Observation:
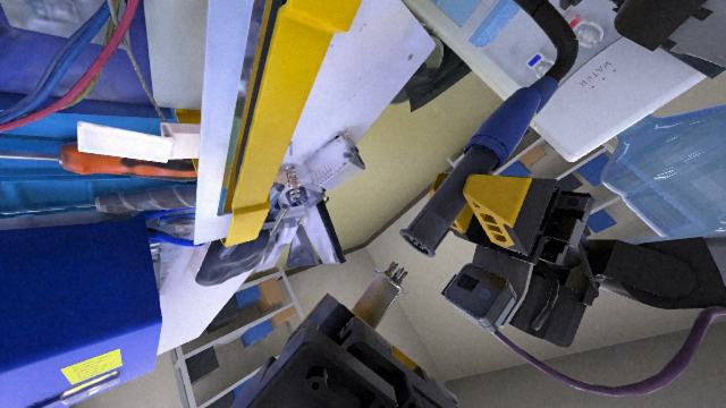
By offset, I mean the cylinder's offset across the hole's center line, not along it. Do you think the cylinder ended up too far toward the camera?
No
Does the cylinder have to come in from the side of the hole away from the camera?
Yes
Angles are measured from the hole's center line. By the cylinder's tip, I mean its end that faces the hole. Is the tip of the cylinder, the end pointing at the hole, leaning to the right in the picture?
No
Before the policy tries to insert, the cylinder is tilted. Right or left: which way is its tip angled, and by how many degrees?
Left, 2 degrees
